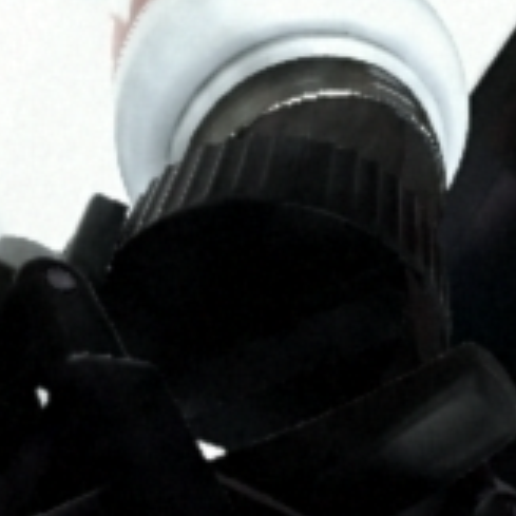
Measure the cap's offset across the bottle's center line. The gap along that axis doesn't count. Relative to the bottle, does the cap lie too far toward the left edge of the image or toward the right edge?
It lies too far toward the left edge.
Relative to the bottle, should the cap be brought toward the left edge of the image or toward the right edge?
It should be brought toward the right edge.
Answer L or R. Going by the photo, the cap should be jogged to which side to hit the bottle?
R
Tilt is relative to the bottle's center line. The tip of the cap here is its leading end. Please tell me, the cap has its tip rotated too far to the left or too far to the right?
Too far to the right.
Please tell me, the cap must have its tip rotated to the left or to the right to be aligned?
To the left.
